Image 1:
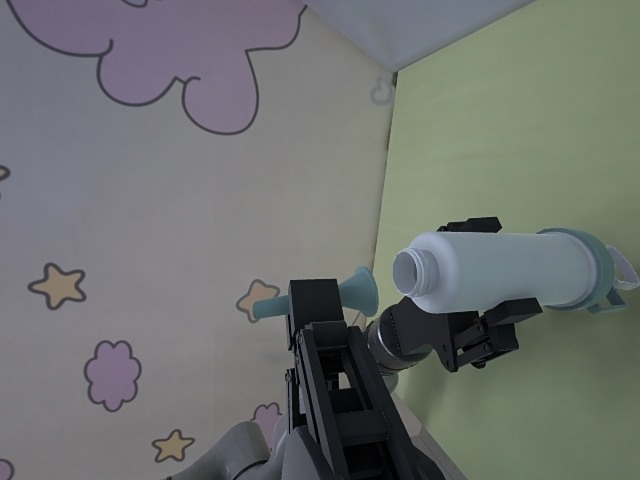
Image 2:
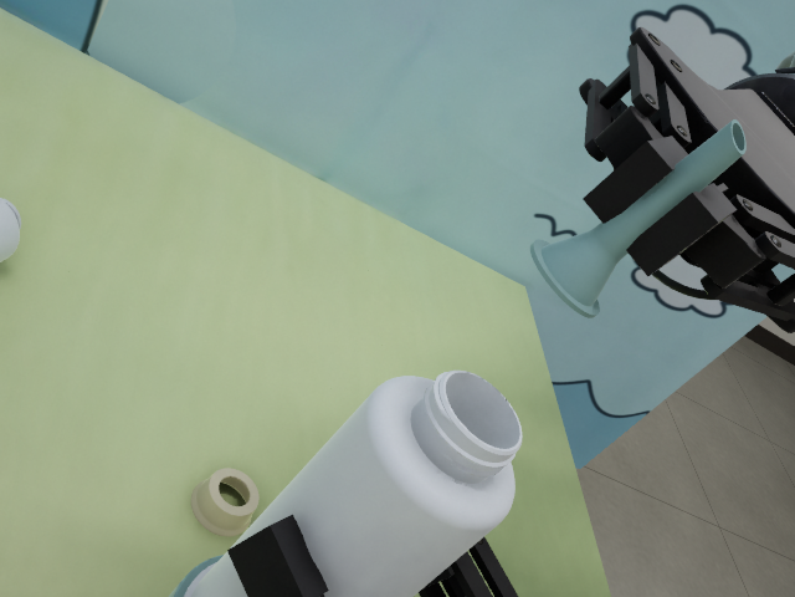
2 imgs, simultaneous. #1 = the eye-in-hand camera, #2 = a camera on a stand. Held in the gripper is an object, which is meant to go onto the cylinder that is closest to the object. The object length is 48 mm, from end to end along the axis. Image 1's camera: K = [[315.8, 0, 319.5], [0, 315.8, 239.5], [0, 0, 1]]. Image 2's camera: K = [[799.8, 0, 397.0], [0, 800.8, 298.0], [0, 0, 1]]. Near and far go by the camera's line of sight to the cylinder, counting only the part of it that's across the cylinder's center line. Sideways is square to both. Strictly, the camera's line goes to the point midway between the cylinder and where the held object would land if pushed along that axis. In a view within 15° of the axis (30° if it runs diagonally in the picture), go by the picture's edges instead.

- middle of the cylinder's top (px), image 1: (403, 272)
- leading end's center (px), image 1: (366, 291)
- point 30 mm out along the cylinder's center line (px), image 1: (349, 273)
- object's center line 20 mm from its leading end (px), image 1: (321, 298)
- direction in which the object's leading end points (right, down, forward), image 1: [0.95, -0.10, 0.31]
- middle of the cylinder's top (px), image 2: (483, 409)
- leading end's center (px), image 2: (563, 279)
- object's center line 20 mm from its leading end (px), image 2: (633, 222)
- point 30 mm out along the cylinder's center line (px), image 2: (571, 322)
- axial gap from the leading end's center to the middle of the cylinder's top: 29.7 mm
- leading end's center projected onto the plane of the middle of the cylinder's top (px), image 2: (483, 362)
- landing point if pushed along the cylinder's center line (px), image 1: (424, 289)
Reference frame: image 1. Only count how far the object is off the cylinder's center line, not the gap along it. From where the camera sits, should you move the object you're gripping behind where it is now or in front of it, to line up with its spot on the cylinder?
Behind
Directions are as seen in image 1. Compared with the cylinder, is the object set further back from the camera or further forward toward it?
Further forward
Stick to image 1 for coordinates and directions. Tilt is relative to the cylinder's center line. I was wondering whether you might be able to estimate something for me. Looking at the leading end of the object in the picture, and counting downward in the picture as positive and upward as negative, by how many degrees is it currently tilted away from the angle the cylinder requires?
-7.2°
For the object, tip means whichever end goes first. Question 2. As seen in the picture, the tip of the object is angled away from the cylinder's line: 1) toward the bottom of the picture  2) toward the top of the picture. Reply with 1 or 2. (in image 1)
2
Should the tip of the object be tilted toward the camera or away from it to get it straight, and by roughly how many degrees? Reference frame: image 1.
Away from the camera, 2.7°
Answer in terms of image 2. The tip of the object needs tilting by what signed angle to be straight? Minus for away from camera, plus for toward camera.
-4.4°
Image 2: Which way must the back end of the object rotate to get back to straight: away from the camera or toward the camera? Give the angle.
Toward the camera, 4.4°
